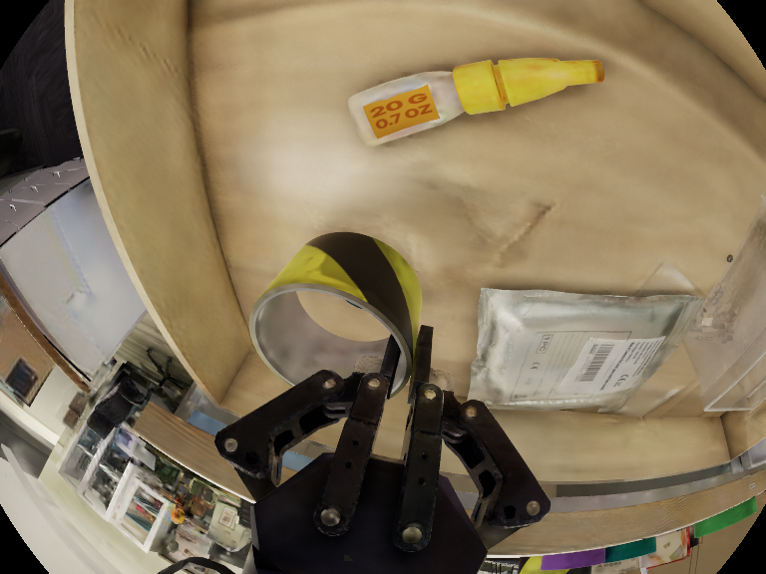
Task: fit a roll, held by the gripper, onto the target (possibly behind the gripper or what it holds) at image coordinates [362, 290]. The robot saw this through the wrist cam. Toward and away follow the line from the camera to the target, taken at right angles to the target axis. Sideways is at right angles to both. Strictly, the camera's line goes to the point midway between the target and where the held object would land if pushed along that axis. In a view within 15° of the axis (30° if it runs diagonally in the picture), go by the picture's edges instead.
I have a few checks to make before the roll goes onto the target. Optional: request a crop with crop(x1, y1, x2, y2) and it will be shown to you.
crop(280, 180, 470, 370)
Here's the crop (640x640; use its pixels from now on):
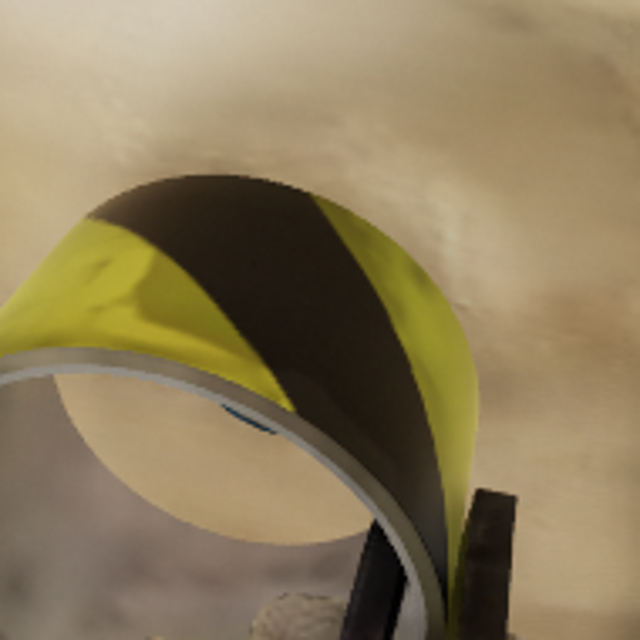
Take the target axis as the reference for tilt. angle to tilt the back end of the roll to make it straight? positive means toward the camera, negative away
-7°
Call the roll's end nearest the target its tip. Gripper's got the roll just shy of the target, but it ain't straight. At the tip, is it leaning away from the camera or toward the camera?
Away
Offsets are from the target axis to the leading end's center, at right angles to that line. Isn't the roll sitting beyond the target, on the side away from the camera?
No
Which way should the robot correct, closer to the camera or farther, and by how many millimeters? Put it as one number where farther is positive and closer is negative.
+3 mm
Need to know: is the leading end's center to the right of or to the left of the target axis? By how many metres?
0.005 m left
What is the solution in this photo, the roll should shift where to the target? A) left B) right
B
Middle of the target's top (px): (278, 373)
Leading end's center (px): (244, 389)
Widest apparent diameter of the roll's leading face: 465 px
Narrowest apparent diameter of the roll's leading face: 365 px
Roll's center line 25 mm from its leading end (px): (204, 475)
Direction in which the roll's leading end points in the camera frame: [0.18, -0.55, 0.81]
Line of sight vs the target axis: 45°
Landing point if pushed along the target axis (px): (260, 352)
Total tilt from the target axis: 7°
